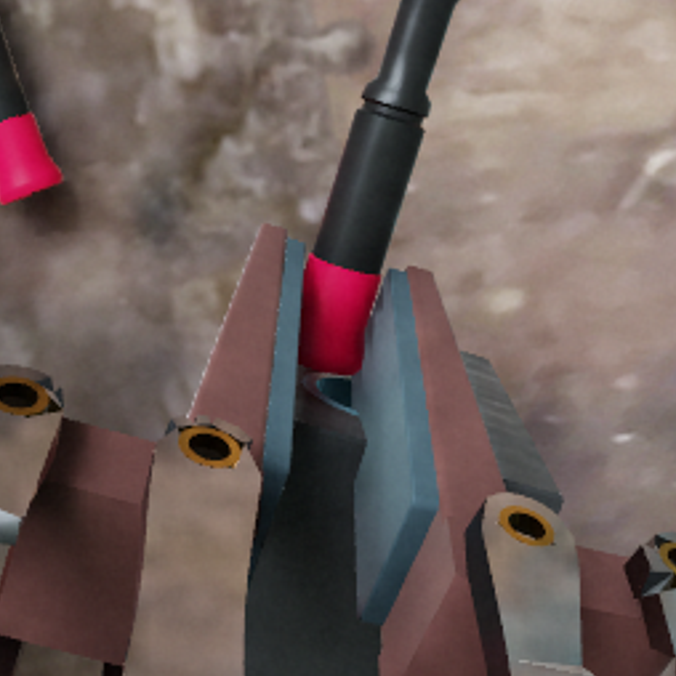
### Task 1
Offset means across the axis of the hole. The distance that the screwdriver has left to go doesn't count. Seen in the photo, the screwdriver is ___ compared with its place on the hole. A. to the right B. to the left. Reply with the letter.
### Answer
B

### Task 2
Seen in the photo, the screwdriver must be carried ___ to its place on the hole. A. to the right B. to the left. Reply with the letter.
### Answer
A
